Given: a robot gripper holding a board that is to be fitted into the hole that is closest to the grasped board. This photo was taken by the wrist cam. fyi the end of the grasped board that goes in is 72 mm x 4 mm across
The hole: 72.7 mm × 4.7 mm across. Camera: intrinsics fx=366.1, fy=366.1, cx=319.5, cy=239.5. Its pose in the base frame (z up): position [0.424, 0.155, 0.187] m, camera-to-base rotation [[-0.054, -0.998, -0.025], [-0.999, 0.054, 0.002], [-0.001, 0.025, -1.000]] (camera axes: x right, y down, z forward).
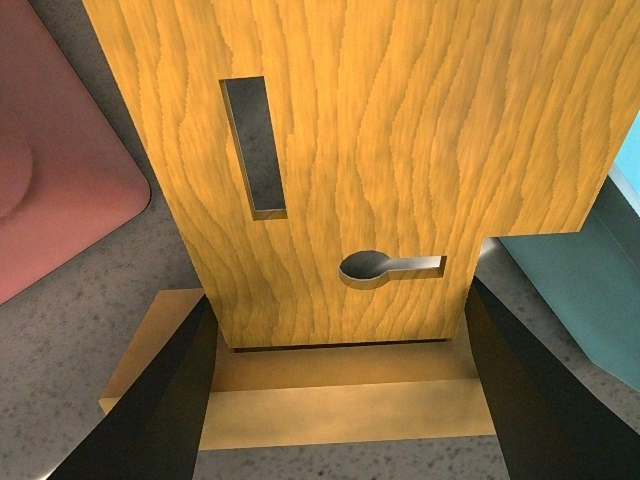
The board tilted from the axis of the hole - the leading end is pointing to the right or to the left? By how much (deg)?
right, 1 deg
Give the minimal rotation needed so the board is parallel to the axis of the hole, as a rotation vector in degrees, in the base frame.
[1, 10, -2]
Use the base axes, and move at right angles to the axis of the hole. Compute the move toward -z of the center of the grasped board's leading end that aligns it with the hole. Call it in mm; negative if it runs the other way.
1.9
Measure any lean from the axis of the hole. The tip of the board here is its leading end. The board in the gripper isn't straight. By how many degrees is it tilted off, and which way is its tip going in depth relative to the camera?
10°, tip away from the camera
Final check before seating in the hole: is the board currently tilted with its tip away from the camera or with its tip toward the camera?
It is tilted with its tip 10° away from the camera.
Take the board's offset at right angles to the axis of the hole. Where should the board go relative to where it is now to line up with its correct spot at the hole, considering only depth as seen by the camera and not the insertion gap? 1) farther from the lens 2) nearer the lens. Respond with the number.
1
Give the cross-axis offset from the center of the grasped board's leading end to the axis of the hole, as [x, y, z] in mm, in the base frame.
[1.1, -0.1, -1.9]
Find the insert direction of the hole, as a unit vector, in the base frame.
[-0.87, 0.00, -0.49]
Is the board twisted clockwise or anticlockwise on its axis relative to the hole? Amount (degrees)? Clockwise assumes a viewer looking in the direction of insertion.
clockwise, 2 deg
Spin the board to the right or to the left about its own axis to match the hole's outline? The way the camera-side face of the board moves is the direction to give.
right
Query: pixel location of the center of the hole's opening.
[340, 341]
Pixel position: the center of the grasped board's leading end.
[340, 338]
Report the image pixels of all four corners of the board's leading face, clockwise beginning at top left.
[231, 338], [451, 327], [455, 338], [229, 348]
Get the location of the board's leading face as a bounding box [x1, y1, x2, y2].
[229, 327, 455, 348]
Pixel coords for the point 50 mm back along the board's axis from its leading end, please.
[331, 212]
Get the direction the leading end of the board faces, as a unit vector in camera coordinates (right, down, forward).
[0.08, 0.76, 0.65]
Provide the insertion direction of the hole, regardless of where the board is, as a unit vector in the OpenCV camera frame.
[0.05, 0.86, 0.51]
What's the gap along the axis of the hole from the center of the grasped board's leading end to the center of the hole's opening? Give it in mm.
3.9 mm
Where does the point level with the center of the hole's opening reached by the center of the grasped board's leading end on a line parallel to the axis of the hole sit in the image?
[340, 346]
